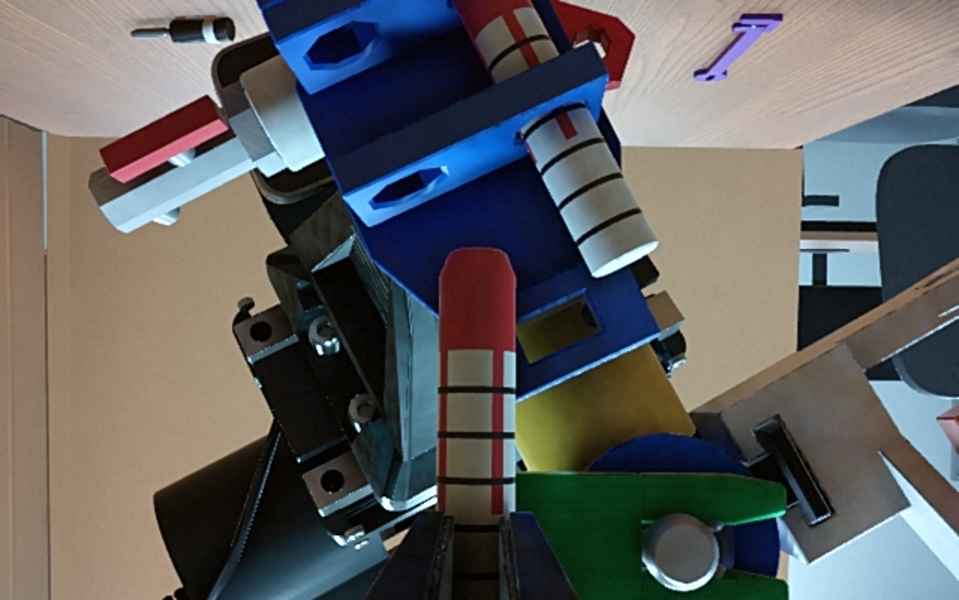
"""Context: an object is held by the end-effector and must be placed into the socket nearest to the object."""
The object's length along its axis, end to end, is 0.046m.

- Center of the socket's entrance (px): [408, 187]
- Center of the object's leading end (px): [477, 252]
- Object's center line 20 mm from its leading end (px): [476, 422]
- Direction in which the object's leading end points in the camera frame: [0.01, -0.99, 0.15]
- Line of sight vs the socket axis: 74 degrees
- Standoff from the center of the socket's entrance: 12.5 mm
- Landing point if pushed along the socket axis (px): [433, 160]
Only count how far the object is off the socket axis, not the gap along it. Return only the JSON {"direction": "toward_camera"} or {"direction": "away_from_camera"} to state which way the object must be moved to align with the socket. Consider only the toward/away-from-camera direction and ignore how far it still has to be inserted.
{"direction": "away_from_camera"}
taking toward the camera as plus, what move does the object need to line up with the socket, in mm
-6.2 mm
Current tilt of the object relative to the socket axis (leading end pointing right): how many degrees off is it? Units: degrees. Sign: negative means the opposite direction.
+26
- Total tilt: 26 degrees
